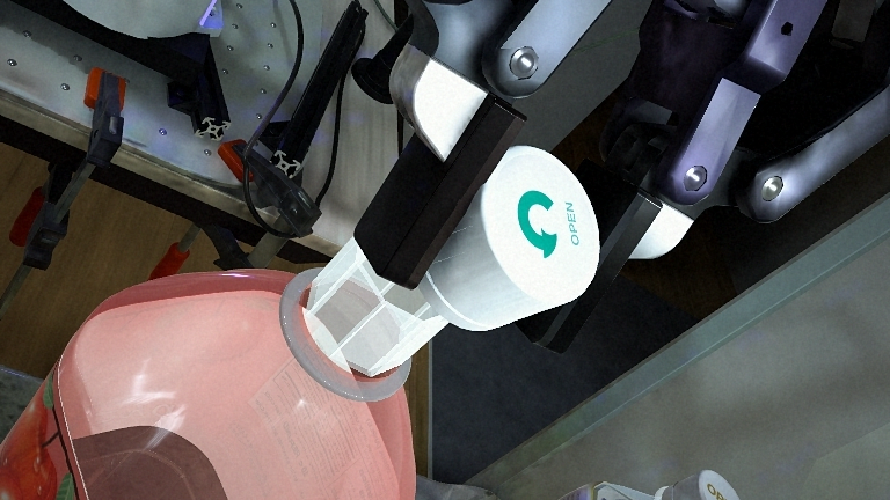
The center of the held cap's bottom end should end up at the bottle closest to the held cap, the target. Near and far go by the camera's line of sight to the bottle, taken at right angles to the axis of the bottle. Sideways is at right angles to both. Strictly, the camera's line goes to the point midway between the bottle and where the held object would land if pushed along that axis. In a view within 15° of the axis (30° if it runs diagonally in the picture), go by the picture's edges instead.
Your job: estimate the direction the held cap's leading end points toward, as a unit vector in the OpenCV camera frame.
[-0.60, 0.27, 0.75]
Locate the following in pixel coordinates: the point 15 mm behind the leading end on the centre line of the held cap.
[516, 233]
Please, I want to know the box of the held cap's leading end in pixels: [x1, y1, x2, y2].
[404, 182, 524, 331]
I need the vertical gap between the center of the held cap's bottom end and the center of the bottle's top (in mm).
8
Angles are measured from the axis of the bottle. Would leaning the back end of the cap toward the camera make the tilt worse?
Yes
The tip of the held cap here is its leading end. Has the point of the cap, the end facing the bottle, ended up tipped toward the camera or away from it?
Away from it
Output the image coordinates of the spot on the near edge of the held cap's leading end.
[419, 294]
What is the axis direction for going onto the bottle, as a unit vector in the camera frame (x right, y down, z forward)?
[-0.60, 0.57, 0.55]
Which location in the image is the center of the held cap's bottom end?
[467, 255]
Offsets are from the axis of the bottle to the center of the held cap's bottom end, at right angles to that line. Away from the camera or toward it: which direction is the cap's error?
Away from the camera.
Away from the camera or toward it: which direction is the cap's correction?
Toward the camera.
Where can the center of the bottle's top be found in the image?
[408, 271]
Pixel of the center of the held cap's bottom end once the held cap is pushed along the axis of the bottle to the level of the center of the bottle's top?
[442, 278]
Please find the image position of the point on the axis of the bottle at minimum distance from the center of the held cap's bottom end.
[433, 247]
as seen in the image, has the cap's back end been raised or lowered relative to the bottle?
it's been lowered.
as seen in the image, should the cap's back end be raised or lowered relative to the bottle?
it should be raised.
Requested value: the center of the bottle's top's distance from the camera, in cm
16.6 cm
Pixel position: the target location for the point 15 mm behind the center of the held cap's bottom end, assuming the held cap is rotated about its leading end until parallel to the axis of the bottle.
[515, 211]
